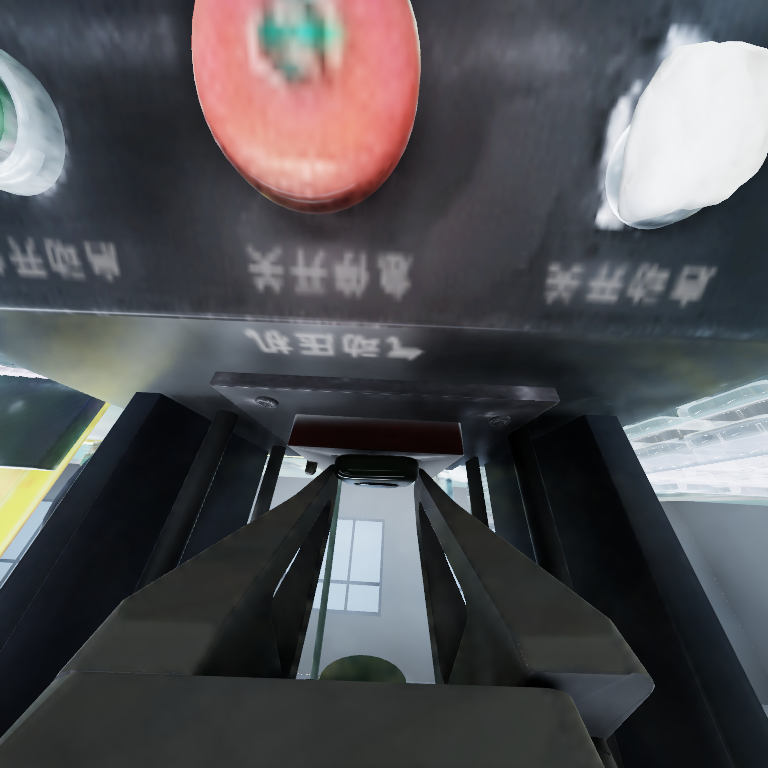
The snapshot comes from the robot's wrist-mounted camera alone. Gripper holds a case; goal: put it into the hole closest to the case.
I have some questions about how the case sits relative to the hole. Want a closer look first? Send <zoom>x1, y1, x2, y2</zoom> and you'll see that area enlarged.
<zoom>240, 330, 480, 570</zoom>
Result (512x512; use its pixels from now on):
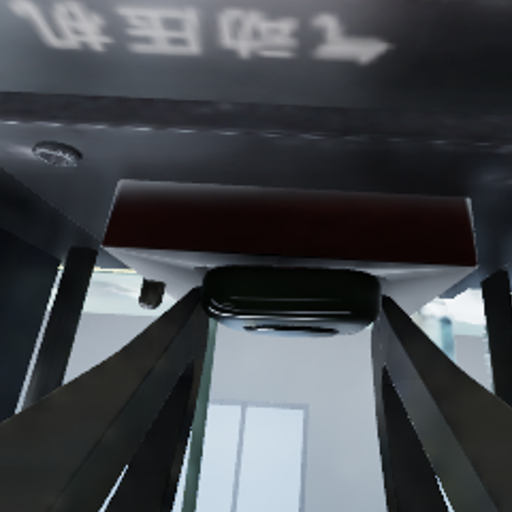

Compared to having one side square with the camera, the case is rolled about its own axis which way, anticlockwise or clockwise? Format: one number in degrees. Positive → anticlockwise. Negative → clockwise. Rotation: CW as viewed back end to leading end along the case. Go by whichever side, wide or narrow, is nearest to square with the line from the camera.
+2

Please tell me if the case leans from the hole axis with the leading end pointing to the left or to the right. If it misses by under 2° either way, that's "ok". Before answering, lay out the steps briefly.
Leading end at [293, 283]
10 mm back along its center line: [291, 327]
If it were straight, that would be at [290, 327]
The difference has a component of 0.8 px to the right
At about 4.27 px/mm, that's 0.8 / 4.27 = 0.2 mm
Its back end leans asin(0.2 / 10) = 1° that way, so its leading end points to the left
=> ok
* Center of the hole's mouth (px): [291, 290]
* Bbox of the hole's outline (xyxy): [185, 263, 393, 309]
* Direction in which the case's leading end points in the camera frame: [0.03, -0.88, 0.48]
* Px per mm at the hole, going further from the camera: 0.7
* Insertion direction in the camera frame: [0.05, -0.86, 0.50]
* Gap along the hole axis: 1.2 mm
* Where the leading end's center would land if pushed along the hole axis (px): [293, 277]
